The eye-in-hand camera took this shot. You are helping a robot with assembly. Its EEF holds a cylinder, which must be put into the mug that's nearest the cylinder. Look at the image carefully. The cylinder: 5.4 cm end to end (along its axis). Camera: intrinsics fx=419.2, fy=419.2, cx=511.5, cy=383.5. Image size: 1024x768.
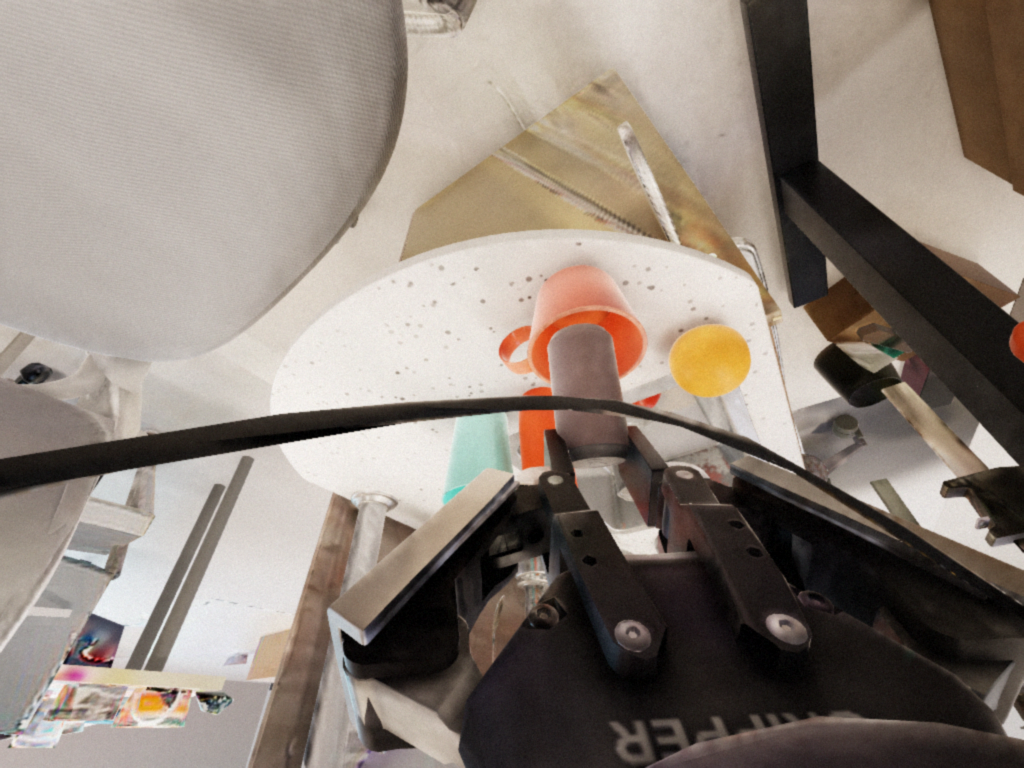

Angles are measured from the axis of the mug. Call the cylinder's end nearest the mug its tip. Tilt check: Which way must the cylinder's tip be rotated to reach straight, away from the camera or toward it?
The tip must be rotated 19° away from the camera.
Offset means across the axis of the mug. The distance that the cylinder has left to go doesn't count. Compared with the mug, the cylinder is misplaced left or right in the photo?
Left
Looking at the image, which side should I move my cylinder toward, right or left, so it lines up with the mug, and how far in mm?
Right, 2 mm
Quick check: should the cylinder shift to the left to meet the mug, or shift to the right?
It should shift to the right.
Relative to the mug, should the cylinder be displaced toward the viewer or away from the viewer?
Away from the viewer
